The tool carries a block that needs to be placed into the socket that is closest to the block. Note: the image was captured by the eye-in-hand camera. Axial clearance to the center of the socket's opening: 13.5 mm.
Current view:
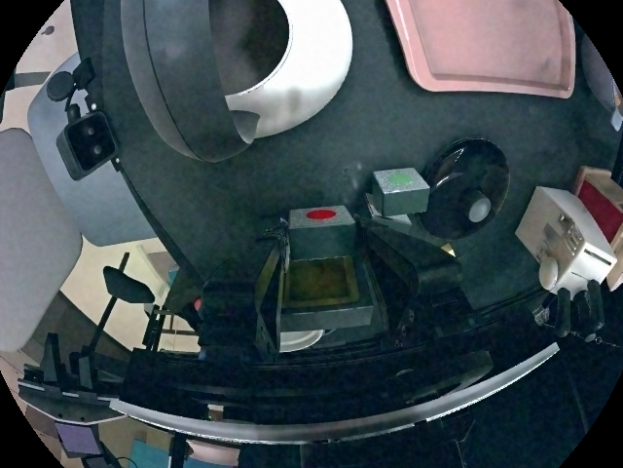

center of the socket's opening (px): x=317, y=274
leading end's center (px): x=321, y=247
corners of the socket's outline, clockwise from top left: x=287, y=256, x=344, y=251, x=352, y=296, x=284, y=302
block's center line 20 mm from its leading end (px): x=320, y=217
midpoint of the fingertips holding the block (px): x=319, y=223
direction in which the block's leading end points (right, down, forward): [0.06, 0.94, 0.34]
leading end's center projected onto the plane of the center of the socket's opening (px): x=322, y=261
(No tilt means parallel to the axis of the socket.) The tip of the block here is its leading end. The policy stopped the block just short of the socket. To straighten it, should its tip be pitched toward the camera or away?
Its tip should be pitched away from the camera.
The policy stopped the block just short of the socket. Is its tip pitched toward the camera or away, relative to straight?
Its tip is pitched toward the camera.
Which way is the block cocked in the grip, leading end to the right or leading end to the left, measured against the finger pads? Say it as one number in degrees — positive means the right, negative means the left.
0
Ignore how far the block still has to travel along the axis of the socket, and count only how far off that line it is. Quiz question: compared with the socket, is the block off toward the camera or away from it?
Away from it
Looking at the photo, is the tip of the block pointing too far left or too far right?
It's pointing too far left.
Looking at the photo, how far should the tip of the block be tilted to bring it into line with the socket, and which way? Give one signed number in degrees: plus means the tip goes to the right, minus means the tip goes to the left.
3°
